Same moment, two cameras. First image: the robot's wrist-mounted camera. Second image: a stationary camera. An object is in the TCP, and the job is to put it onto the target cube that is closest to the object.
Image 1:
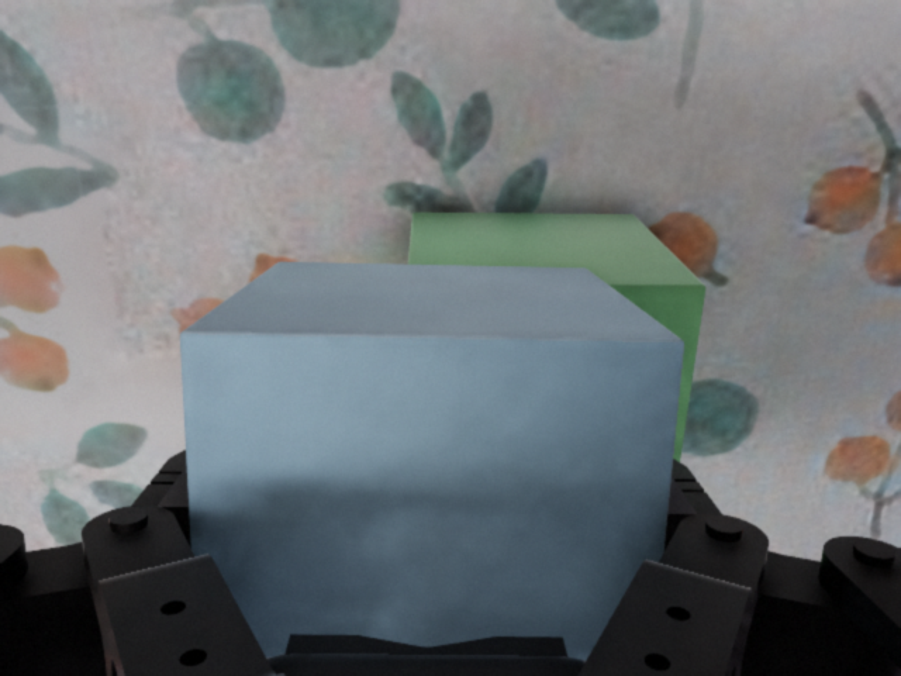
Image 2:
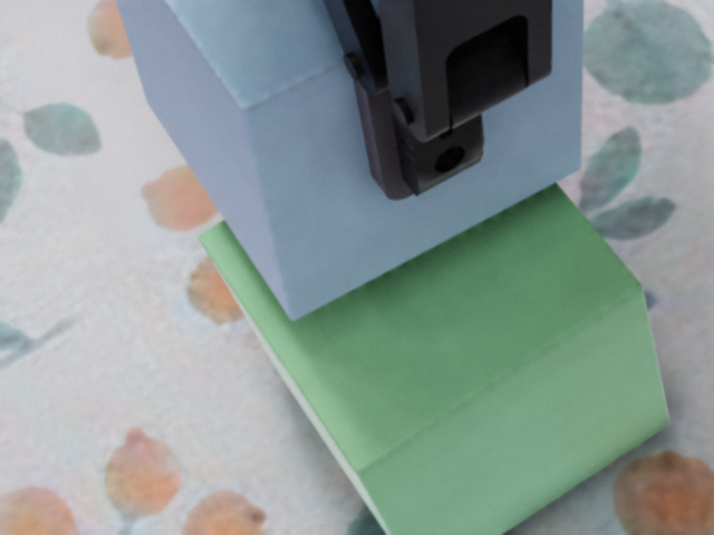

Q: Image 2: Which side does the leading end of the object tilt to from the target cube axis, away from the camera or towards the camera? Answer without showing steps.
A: Towards
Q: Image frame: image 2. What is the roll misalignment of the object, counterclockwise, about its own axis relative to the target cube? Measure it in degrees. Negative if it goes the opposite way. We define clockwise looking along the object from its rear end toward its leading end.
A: -1
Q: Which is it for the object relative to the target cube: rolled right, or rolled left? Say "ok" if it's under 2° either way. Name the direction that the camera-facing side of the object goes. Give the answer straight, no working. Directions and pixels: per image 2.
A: ok
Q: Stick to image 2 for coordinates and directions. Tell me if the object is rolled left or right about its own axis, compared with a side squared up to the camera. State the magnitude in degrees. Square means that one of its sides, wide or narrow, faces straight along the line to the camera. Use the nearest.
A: 22° right
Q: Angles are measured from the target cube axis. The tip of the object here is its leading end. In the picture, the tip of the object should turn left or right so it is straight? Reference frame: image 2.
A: right
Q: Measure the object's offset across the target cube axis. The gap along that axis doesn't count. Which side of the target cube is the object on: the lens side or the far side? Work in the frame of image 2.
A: the far side
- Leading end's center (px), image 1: [430, 412]
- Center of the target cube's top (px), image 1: [547, 419]
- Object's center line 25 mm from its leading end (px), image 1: [429, 453]
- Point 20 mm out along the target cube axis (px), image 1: [559, 461]
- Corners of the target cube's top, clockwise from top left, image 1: [403, 281], [708, 284], [671, 539], [404, 539]
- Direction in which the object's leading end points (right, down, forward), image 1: [-0.02, -0.24, 0.97]
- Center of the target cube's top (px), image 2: [411, 259]
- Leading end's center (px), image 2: [358, 135]
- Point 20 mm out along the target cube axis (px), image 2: [392, 211]
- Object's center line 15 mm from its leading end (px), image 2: [351, 91]
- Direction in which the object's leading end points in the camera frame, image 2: [0.10, 0.56, 0.82]
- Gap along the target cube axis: 7.9 mm
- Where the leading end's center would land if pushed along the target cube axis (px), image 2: [366, 154]
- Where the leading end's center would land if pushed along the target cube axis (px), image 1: [430, 397]
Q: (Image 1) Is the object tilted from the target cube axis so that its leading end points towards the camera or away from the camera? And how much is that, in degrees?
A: 8° away
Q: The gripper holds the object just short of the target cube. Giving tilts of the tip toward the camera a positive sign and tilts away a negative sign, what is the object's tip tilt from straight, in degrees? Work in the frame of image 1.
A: -8°
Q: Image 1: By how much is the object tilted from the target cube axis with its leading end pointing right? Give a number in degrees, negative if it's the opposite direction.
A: -1
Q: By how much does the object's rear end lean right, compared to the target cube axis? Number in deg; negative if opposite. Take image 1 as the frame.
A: +1
